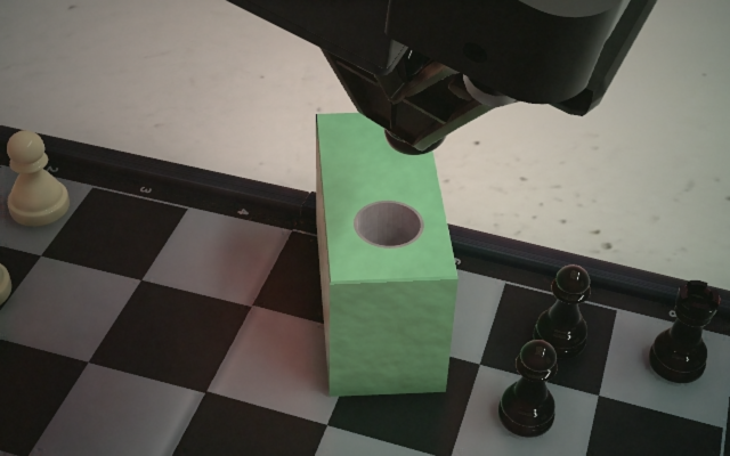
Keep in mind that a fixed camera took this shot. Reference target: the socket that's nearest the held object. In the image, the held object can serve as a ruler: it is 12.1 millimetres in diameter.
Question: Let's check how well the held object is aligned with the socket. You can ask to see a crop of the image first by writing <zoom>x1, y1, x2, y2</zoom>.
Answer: <zoom>310, 0, 650, 340</zoom>
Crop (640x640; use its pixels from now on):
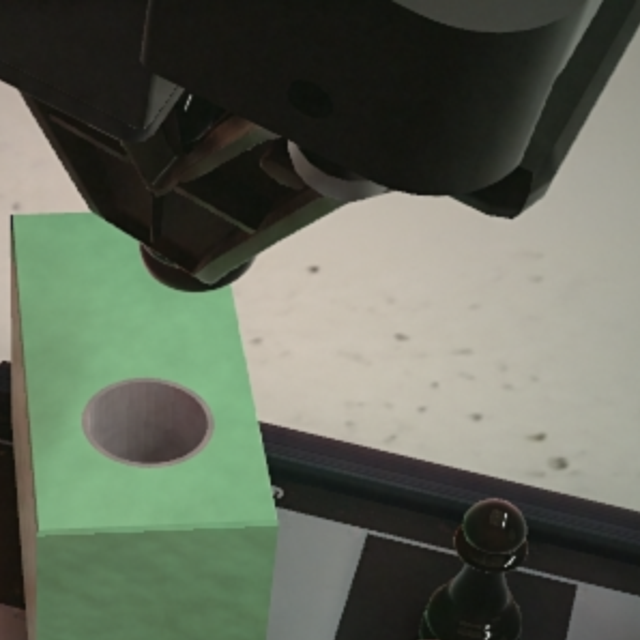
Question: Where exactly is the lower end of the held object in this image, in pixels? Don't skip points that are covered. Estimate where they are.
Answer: (200, 247)
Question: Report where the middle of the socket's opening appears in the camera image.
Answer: (147, 421)
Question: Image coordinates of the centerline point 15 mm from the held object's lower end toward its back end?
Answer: (182, 147)
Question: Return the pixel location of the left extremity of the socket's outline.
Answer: (87, 418)
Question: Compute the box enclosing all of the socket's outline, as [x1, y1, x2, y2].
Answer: [88, 382, 207, 463]
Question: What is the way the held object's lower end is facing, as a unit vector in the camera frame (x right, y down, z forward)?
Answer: [0.15, 0.57, 0.80]
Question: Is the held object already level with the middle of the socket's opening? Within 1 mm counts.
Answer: no
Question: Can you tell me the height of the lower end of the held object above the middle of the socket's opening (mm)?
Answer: 27
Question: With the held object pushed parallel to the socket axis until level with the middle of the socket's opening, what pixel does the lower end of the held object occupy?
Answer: (187, 441)
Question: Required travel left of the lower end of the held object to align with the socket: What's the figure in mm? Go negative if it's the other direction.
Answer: 5
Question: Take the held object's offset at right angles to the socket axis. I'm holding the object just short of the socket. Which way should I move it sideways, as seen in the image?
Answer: Left.
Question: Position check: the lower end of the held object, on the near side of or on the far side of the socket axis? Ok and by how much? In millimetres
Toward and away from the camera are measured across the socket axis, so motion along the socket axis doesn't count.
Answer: 3 mm to the near side
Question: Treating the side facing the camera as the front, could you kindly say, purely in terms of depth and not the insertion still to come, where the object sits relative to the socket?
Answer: In front of it
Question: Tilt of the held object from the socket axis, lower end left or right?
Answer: right
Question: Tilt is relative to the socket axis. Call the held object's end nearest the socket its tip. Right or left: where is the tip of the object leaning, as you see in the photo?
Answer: right
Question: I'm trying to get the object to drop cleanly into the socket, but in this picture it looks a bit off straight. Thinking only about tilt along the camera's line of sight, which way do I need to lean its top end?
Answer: Away from the camera
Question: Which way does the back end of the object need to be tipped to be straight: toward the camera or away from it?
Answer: The back end needs to be tipped away from the camera.
